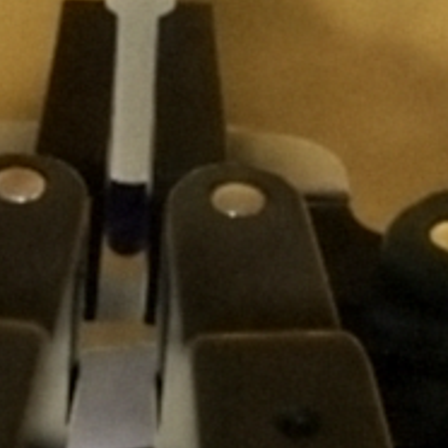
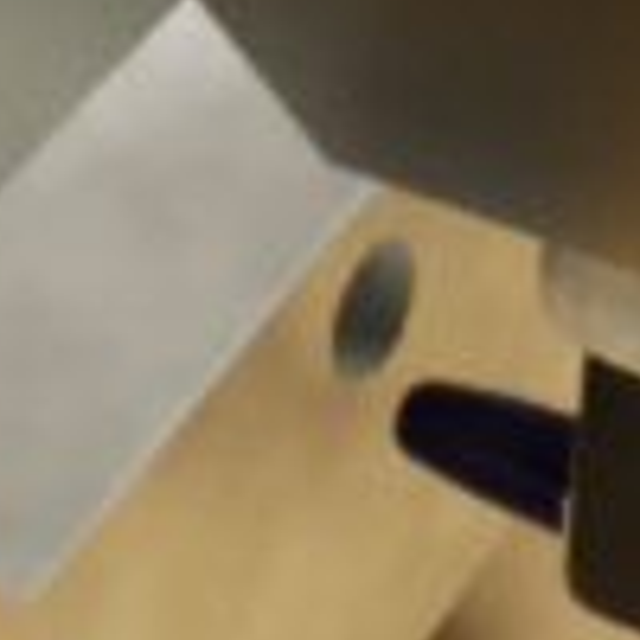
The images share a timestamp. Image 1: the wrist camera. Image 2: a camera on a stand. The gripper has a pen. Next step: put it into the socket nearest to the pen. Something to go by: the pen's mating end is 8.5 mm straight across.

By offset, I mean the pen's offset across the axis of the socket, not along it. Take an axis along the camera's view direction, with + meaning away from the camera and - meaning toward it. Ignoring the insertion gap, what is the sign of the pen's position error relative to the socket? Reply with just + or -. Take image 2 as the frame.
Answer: +
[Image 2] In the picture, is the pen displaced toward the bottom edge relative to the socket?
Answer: Yes
